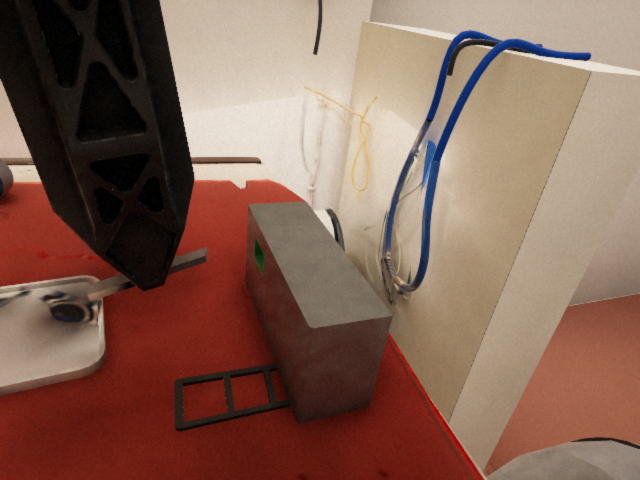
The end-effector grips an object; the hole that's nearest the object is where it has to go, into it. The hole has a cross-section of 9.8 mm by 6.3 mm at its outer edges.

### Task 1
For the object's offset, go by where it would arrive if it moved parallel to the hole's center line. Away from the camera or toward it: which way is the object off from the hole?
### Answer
away

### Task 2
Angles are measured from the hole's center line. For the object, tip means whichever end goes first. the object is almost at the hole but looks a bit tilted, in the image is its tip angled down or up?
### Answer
its tip is angled up.

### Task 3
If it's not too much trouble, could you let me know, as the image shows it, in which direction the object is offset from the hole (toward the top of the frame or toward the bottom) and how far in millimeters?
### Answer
Toward the top of the frame, 2 mm

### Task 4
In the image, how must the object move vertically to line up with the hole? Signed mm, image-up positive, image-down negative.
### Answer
-2 mm
